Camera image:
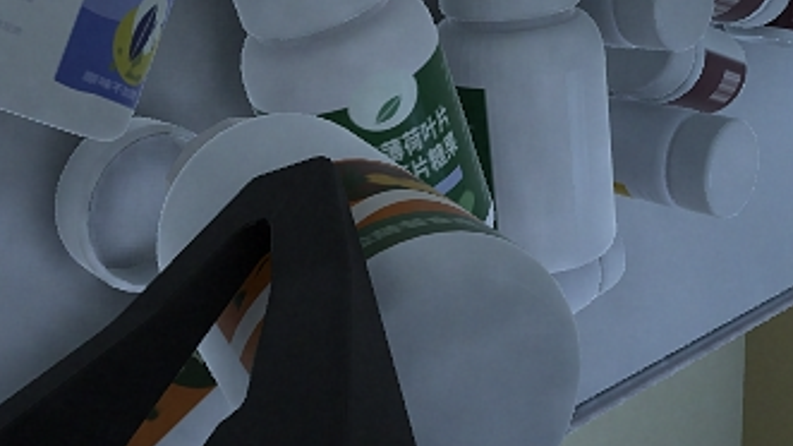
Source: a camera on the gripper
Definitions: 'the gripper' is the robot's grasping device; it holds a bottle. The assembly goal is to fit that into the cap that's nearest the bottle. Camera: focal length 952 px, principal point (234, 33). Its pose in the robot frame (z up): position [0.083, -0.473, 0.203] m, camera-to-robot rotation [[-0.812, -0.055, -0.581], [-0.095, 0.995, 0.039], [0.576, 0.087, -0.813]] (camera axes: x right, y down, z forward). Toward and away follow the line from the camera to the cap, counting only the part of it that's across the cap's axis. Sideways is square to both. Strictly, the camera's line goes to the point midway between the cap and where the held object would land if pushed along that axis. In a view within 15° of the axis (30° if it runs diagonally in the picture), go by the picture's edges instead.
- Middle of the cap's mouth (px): (157, 209)
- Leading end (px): (240, 193)
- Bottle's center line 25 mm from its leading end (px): (286, 242)
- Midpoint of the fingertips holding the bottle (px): (373, 278)
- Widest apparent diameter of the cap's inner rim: 155 px
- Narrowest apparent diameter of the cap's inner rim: 125 px
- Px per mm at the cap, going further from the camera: 3.5
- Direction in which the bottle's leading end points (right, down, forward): [-0.33, -0.21, 0.92]
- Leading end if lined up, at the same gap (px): (229, 242)
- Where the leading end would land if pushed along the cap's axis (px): (168, 165)
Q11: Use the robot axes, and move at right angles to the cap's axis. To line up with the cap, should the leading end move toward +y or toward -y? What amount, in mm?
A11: 10 mm +y
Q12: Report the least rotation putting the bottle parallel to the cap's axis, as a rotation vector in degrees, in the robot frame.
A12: [8, -15, 0]
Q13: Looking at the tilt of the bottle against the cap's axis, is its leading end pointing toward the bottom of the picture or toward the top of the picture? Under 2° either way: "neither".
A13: Up
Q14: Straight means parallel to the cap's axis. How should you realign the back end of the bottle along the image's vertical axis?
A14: Tilt it up
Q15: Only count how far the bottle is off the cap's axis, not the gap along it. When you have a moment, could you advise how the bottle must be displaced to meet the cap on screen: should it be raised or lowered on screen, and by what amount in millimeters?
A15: Lowered, 10 mm
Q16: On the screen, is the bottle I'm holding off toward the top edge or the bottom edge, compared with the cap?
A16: top
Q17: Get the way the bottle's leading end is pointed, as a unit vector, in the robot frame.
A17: [-0.26, -0.14, -0.96]
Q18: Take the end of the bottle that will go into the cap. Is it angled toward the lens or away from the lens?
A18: Away from the lens
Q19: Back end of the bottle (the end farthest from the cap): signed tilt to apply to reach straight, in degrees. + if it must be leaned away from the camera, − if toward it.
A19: 11°
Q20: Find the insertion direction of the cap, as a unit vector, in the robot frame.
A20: [0.00, 0.00, -1.00]
